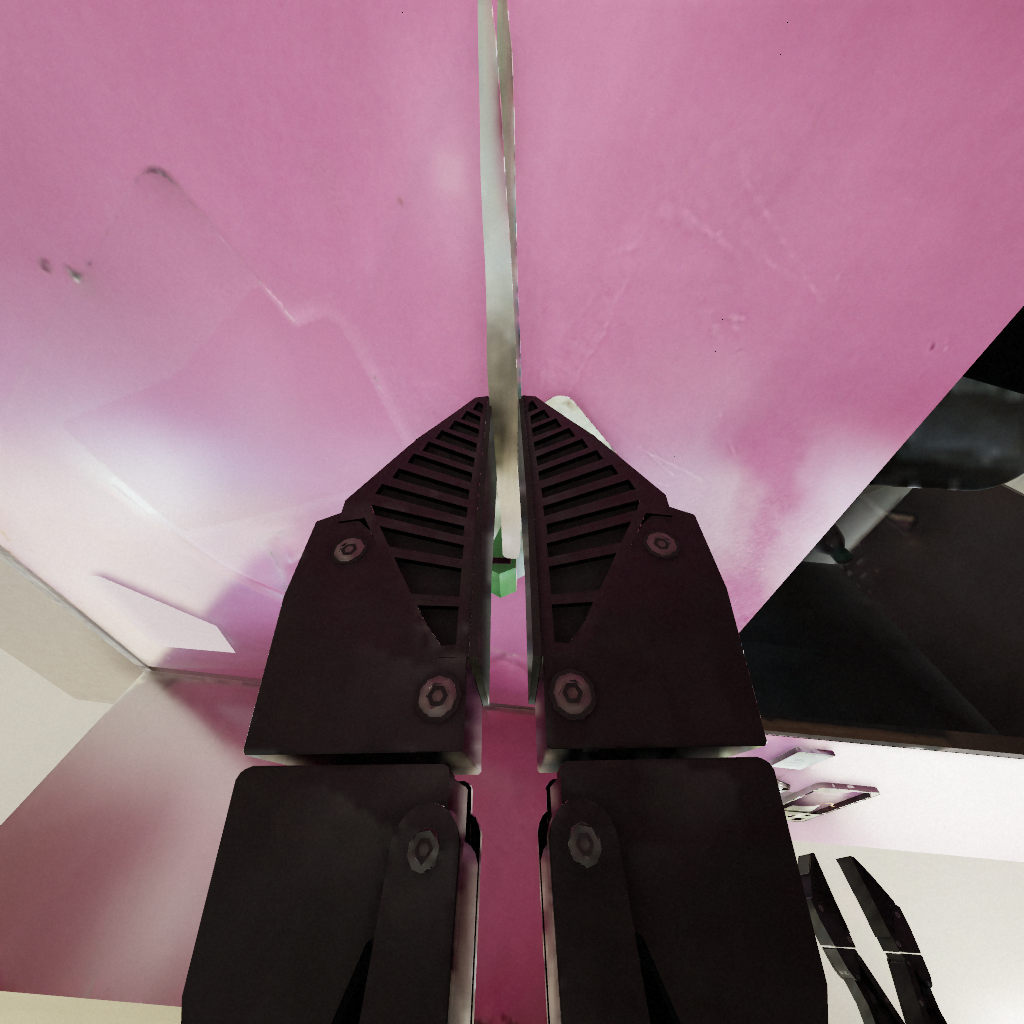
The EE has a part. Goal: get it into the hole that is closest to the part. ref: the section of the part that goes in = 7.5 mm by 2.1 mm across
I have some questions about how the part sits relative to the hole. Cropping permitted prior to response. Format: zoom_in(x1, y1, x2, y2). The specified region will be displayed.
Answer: zoom_in(460, 490, 580, 610)
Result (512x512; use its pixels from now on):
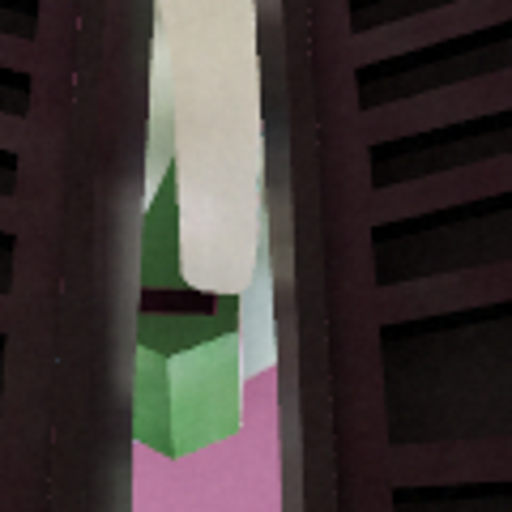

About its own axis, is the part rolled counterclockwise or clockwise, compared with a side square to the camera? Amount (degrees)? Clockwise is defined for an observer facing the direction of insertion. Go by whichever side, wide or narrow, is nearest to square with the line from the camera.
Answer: Clockwise, 10°

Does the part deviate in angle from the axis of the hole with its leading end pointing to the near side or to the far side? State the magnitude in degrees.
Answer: Far side, 15°

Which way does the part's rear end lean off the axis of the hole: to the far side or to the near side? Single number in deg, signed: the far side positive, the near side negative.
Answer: -15

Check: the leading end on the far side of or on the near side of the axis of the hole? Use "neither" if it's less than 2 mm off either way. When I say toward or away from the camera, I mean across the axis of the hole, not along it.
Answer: Near side

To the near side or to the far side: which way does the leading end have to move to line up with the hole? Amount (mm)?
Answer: Far side, 7.1 mm

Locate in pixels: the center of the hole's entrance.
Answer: [173, 301]

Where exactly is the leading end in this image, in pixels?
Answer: [217, 284]

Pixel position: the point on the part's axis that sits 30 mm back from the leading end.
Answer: [213, 112]

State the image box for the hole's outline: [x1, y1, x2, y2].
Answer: [131, 288, 215, 314]

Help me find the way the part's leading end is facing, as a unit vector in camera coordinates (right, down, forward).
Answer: [0.01, 0.60, 0.80]

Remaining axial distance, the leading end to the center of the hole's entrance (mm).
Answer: 9.6 mm

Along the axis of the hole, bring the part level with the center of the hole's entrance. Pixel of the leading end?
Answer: [219, 347]

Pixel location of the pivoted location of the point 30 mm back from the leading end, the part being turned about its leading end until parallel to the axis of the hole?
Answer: [211, 47]
